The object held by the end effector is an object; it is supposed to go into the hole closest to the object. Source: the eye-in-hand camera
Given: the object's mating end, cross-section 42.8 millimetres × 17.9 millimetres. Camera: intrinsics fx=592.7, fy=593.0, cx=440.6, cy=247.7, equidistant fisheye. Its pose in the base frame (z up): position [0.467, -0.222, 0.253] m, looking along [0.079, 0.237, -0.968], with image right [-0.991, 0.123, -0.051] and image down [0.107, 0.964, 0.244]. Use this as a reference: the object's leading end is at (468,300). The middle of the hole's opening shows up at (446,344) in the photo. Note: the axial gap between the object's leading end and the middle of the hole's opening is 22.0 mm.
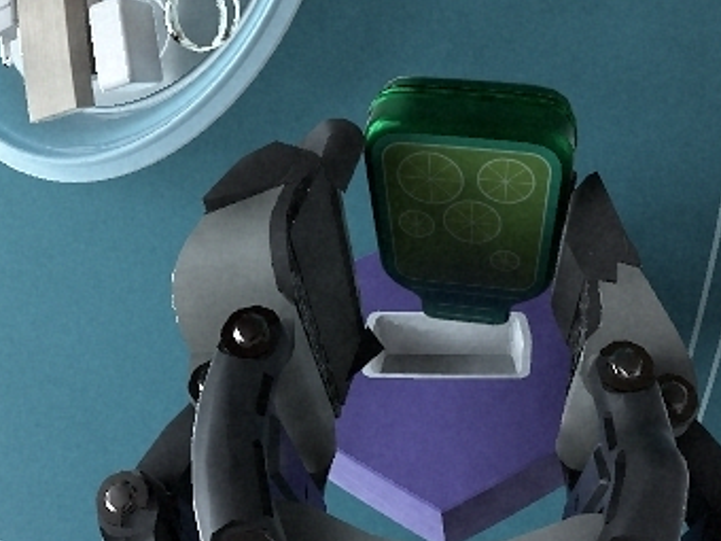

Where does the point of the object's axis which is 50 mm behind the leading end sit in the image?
(470,155)

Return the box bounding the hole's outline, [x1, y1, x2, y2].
[366, 314, 525, 374]

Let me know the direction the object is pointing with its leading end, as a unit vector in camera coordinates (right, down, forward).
[0.03, 0.66, 0.75]

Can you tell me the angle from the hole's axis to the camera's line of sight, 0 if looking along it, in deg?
33 degrees

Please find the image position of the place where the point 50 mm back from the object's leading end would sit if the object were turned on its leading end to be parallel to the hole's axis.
(468,154)

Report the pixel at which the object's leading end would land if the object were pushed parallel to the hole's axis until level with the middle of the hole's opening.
(468,344)

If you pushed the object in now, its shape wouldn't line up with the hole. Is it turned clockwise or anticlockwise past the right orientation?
It's turned clockwise past it.

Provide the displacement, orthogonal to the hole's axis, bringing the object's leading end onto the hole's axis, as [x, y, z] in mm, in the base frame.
[6.7, -0.8, 0.0]

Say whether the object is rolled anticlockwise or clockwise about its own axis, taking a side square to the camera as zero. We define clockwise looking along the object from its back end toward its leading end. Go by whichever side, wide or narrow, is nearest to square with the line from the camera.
clockwise

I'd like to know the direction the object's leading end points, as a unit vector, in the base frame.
[0.10, 0.82, -0.57]

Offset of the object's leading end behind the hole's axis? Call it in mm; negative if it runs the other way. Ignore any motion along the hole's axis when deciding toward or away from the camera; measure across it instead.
-0.3

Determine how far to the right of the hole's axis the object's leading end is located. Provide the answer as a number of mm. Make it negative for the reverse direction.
6.7

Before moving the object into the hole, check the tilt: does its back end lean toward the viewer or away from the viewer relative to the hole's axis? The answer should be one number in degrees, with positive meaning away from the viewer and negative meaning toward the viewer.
0

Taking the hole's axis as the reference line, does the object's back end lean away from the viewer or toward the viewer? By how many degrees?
0 degrees

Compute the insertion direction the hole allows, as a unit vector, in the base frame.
[0.10, 0.82, -0.56]

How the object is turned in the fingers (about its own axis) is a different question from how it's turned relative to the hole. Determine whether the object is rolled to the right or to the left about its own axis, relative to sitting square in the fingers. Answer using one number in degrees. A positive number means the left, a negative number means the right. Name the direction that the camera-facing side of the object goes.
6
